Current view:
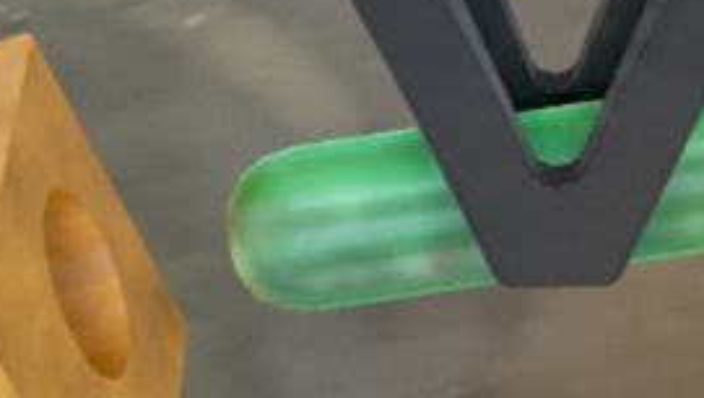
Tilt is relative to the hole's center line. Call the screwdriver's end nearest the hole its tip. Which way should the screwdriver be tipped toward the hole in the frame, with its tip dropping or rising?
dropping

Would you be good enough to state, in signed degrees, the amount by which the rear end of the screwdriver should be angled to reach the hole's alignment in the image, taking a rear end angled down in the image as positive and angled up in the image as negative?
-9°

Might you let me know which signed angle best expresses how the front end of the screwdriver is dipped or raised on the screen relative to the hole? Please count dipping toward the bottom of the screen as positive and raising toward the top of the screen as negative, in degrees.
-9°

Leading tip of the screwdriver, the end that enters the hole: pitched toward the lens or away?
Toward the lens

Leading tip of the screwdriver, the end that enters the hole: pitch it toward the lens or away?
Away

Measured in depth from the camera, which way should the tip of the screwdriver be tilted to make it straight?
Away from the camera
